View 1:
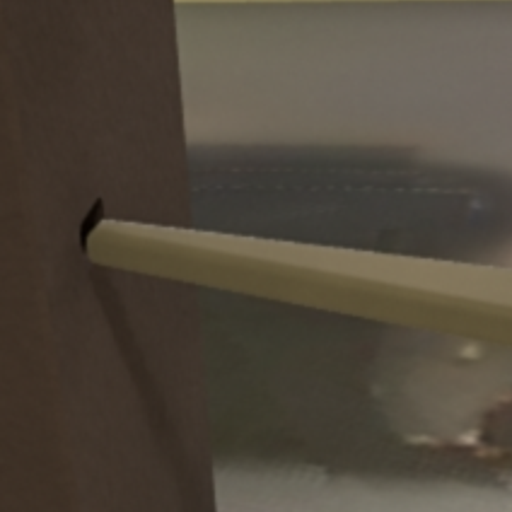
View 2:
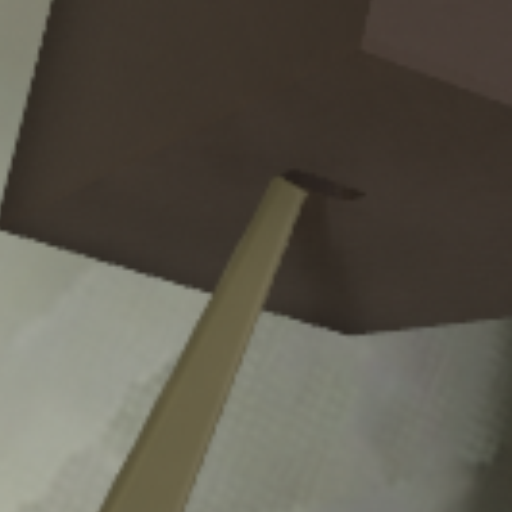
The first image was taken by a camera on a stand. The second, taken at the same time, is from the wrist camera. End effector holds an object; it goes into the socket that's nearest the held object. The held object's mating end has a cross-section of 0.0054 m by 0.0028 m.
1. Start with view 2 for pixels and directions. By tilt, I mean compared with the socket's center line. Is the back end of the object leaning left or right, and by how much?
Left, 11.2°
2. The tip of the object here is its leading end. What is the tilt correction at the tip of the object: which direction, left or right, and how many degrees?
Left, 11.2°
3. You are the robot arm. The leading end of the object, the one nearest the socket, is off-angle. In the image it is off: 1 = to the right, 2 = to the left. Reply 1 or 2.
1
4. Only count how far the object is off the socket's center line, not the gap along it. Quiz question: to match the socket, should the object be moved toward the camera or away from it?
Away from it
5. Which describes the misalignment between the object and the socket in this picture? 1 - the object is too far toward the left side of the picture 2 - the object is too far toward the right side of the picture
1
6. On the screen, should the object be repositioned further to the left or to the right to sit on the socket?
It should be repositioned further to the right.
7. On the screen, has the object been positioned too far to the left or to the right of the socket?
It has been positioned too far to the left.
